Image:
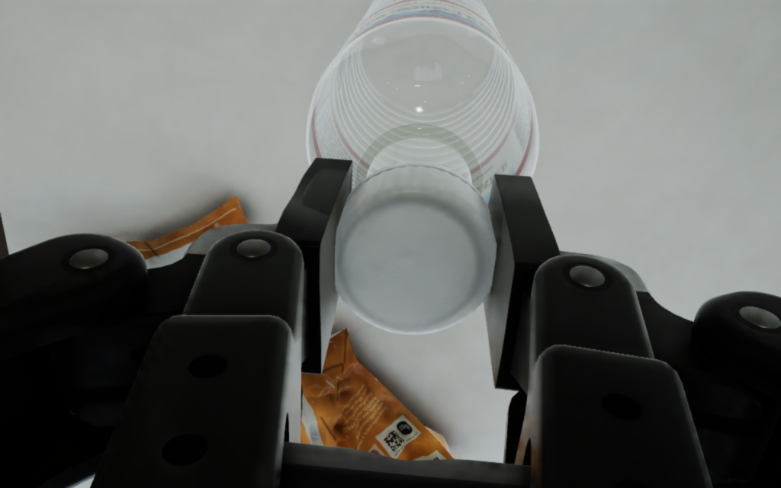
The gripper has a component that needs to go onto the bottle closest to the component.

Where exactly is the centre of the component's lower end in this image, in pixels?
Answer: (414, 234)
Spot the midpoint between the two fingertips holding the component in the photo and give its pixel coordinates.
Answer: (417, 213)
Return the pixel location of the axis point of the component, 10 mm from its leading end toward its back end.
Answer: (413, 254)
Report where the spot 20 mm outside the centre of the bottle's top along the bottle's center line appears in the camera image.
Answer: (416, 226)
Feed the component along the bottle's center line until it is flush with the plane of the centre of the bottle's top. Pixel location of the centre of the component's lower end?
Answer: (418, 175)
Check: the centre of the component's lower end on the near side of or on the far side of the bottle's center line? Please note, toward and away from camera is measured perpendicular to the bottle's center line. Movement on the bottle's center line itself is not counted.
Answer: near side
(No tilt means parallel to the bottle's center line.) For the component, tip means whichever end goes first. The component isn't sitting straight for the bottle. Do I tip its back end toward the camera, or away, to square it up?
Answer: Away
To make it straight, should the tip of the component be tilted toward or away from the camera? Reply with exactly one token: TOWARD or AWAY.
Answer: TOWARD
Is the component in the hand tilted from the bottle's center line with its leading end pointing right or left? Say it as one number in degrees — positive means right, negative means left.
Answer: -0.4
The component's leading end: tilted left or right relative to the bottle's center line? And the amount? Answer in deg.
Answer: left, 0.4°
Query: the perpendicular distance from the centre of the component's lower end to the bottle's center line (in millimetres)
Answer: 3.1 mm
